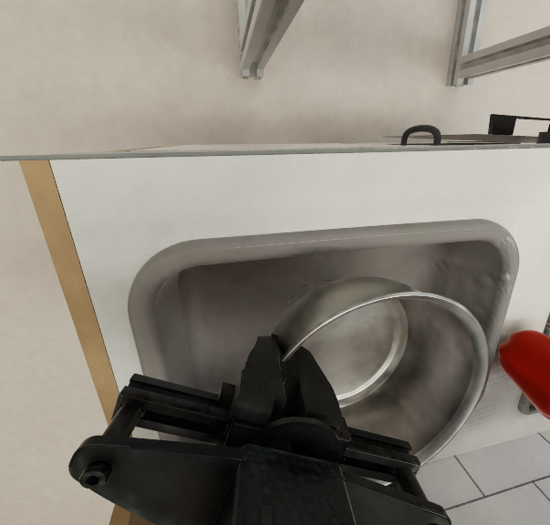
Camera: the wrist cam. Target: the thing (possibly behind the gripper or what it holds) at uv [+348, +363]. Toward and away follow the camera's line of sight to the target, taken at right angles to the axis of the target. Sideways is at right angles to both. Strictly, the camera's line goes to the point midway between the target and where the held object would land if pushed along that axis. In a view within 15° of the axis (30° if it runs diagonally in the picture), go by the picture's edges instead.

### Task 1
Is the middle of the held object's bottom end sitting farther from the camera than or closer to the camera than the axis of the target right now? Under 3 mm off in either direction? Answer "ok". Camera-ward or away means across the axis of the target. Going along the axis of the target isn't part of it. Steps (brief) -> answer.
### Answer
Leading end at (339, 344), target at (348, 363)
Gap along the axis ≈ 6.4 mm
Pushed straight in, it lands at (336, 338)
Its miss has a component of 28.2 px closer to the camera
Scale that way ≈ 1.18 px/mm
Offset = 28.2 / 1.18 = 23.9 mm
Answer: Closer
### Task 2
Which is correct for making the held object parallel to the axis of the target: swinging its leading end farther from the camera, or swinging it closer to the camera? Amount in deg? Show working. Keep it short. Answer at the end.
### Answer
If it were straight, the held object would be seen about 42° from end-on
It's seen about 41° from end-on
Its back end leans 42 - 41 = 1° closer to the camera, so its leading end points farther from the camera
Answer: Closer, 1°
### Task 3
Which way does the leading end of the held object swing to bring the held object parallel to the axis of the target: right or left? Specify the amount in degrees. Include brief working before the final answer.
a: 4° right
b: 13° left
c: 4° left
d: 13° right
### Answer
Leading end at (339, 344)
50 mm back along its center line: (383, 405)
If it were straight, that would be at (377, 410)
The difference has a component of 7.8 px right
At about 2.18 px/mm, that's 7.8 / 2.18 = 3.6 mm
Its back end leans asin(3.6 / 50) = 4° that way, so its leading end points left
Answer: a
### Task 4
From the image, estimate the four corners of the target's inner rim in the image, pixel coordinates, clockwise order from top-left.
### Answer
(135, 268), (520, 232), (470, 418), (186, 487)
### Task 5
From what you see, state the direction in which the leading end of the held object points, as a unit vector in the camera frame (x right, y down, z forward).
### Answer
[-0.29, -0.31, 0.91]
